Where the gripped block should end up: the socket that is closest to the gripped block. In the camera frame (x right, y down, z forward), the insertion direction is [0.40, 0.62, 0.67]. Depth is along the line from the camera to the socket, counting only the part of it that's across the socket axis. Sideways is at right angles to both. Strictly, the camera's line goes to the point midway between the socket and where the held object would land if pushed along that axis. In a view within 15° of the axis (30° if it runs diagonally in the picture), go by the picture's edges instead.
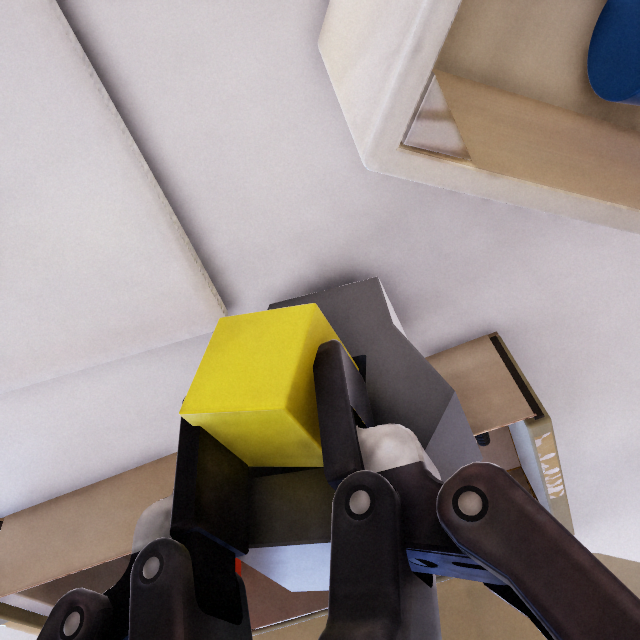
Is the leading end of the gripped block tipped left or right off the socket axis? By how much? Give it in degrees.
Right, 0.7°
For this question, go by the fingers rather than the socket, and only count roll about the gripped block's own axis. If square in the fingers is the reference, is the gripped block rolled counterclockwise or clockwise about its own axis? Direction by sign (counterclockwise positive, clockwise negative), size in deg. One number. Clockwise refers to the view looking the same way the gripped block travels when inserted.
-20.6
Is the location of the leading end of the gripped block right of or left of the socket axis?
Left
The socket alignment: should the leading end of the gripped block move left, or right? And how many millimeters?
Right, 2.1 mm
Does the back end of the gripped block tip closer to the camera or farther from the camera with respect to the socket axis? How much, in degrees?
Farther, 1.1°
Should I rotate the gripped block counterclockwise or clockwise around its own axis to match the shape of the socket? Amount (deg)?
Counterclockwise, 9.3°
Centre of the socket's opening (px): [309, 414]
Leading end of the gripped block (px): [301, 417]
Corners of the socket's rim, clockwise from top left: [265, 374], [366, 354], [364, 463], [247, 478]
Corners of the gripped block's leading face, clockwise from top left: [271, 374], [359, 368], [338, 470], [241, 467]
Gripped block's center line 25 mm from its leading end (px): [256, 366]
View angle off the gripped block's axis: 41.4°
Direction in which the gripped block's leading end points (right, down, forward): [0.42, 0.62, 0.66]
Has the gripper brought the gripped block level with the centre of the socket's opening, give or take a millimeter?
Yes
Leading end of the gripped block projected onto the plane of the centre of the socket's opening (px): [303, 418]
